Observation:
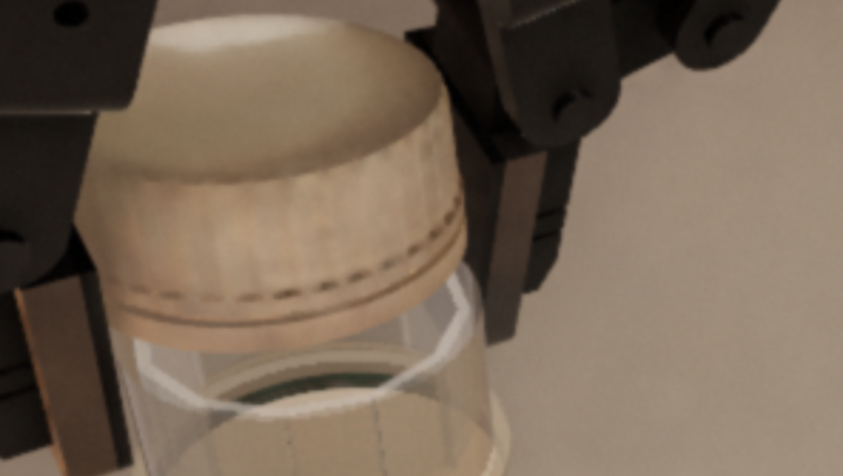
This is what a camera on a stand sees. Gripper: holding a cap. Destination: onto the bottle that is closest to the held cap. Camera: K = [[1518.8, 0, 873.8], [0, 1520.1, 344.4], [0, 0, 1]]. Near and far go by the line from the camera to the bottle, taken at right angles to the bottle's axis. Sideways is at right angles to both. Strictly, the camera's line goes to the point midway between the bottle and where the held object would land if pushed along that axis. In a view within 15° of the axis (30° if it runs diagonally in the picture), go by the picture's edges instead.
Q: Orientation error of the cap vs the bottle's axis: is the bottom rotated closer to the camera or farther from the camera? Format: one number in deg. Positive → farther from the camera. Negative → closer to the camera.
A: -1
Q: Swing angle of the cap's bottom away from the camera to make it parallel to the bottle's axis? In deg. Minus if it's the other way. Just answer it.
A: 1
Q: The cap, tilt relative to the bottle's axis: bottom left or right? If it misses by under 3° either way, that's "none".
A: none
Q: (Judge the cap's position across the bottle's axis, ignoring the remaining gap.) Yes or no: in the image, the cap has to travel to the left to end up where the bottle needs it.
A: No
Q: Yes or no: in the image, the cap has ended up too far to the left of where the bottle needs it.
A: Yes
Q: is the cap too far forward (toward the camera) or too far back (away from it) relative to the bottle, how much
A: too far back, 4.8 mm
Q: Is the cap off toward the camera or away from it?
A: away
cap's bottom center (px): (275, 245)
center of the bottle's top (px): (303, 314)
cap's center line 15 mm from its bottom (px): (252, 124)
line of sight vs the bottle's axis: 55°
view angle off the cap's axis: 59°
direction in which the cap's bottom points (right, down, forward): [-0.07, 0.81, 0.58]
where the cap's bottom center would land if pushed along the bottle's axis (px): (283, 292)
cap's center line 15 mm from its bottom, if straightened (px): (253, 125)
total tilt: 1°
